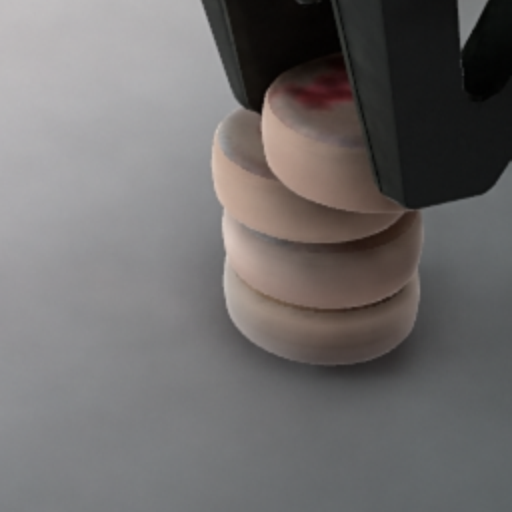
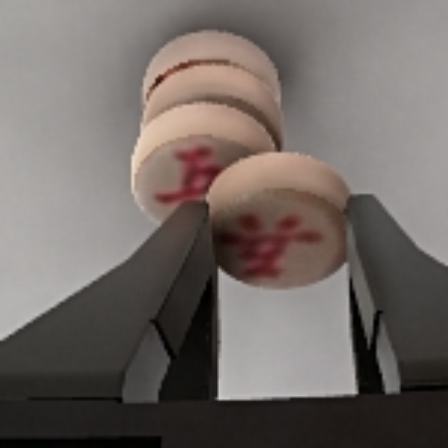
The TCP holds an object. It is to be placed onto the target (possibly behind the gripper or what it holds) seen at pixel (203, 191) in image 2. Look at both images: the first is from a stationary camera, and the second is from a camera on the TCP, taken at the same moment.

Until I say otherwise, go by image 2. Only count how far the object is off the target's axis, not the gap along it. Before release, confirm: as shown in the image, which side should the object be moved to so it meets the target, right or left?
Left
